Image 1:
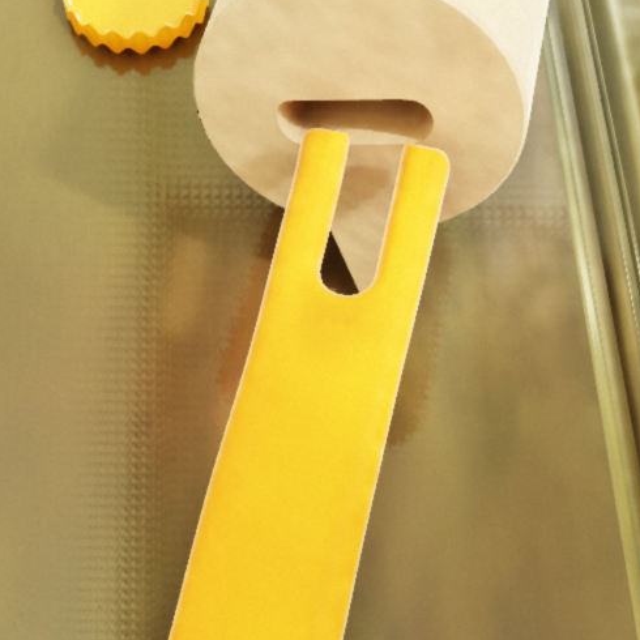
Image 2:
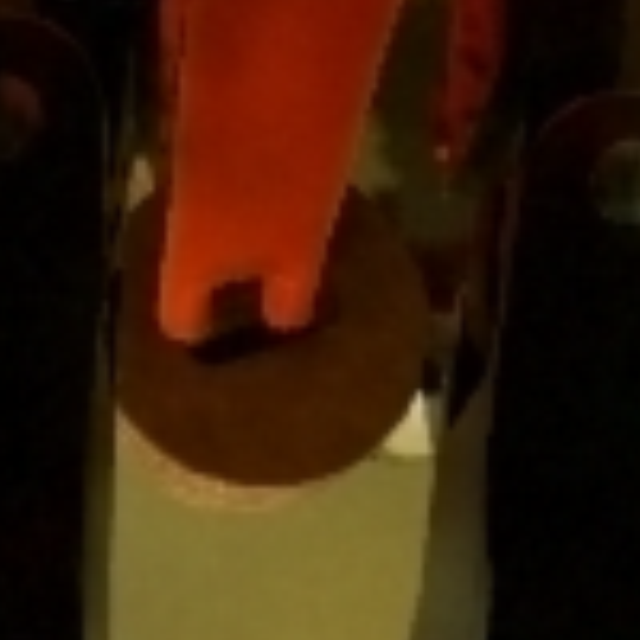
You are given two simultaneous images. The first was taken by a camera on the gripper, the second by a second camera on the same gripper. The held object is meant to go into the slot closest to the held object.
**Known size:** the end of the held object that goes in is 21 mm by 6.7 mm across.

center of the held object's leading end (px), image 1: [377, 143]
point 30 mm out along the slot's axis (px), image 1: [306, 295]
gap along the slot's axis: 3 mm
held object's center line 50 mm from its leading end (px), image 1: [296, 478]
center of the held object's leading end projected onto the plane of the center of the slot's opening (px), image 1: [381, 129]
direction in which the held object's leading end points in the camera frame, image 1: [0.24, -0.93, 0.28]

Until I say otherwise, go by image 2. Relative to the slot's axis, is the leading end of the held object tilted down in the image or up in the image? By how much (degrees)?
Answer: down, 7.2°
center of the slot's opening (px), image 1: [353, 122]
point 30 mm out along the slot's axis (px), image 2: [281, 278]
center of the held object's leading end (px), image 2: [234, 316]

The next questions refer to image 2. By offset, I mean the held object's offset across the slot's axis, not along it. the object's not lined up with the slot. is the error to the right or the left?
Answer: to the left

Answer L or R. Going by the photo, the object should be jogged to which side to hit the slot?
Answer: R

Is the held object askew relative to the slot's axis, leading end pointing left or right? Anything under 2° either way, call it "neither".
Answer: neither

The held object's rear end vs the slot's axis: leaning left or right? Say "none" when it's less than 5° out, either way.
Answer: none
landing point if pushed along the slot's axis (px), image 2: [232, 319]

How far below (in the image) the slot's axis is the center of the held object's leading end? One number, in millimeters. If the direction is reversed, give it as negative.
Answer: 0
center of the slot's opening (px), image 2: [262, 319]

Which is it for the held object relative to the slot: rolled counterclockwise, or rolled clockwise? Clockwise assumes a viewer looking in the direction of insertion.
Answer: clockwise

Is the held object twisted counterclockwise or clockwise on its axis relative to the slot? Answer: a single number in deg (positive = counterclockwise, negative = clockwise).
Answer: -13.6
